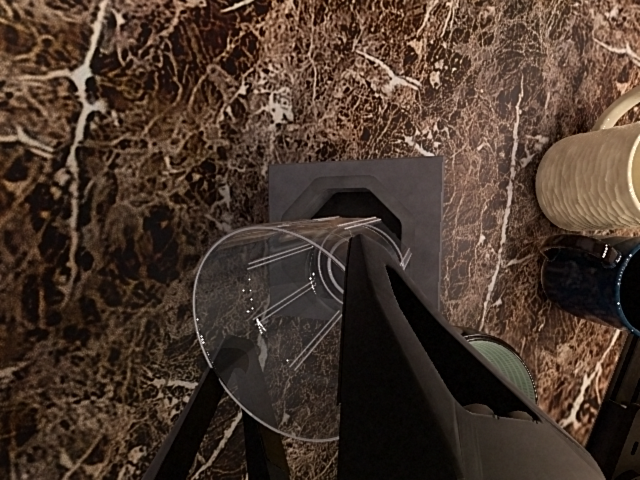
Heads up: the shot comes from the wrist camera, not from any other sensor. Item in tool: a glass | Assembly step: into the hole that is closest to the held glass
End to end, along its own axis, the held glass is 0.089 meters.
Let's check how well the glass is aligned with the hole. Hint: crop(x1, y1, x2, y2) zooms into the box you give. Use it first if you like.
crop(200, 120, 520, 440)
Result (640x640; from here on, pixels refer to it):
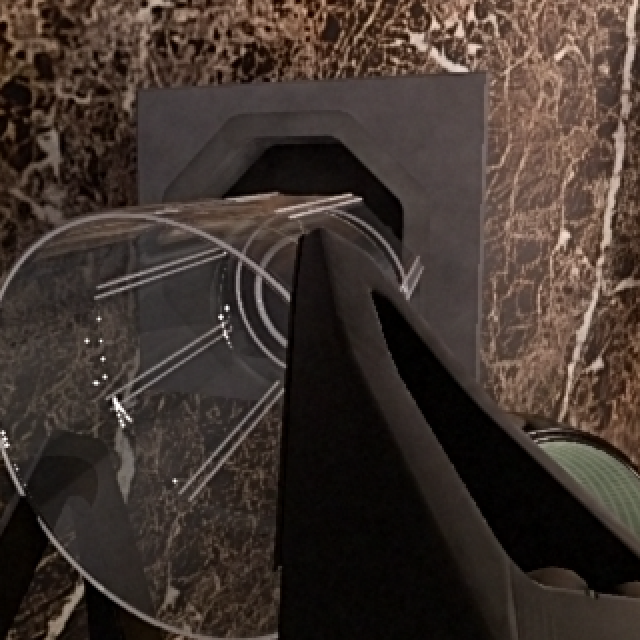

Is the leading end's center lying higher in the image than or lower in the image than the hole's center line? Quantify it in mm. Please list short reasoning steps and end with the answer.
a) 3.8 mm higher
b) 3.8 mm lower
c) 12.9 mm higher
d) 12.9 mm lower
Leading end at [317, 295], hole at [286, 249]
Gap along the axis ≈ 8.4 mm
Pushed straight in, it lands at [322, 291]
Its miss has a component of 40.1 px down in the image
Scale that way ≈ 3.1 px/mm
Offset = 40.1 / 3.1 = 12.9 mm
Answer: d

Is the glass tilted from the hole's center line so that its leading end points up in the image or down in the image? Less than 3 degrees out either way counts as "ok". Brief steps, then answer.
Leading end at [317, 295]
50 mm back along its center line: [244, 357]
If it were straight, that would be at [276, 331]
The difference has a component of 29.4 px down in the image
At about 4.22 px/mm, that's 29.4 / 4.22 = 7.0 mm
Its tail end leans asin(7.0 / 50) = 8° that way, so its leading end points up in the image
Answer: Up

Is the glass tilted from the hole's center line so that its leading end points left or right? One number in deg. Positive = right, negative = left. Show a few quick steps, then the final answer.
Leading end at [317, 295]
50 mm back along its center line: [244, 357]
If it were straight, that would be at [276, 331]
The difference has a component of 33.3 px left
At about 4.15 px/mm, that's 33.3 / 4.15 = 8.0 mm
Its tail end leans asin(8.0 / 50) = 9° that way, so its leading end points right
Answer: 9
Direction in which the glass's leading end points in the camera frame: [0.45, -0.21, 0.87]
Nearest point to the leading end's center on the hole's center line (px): [280, 252]
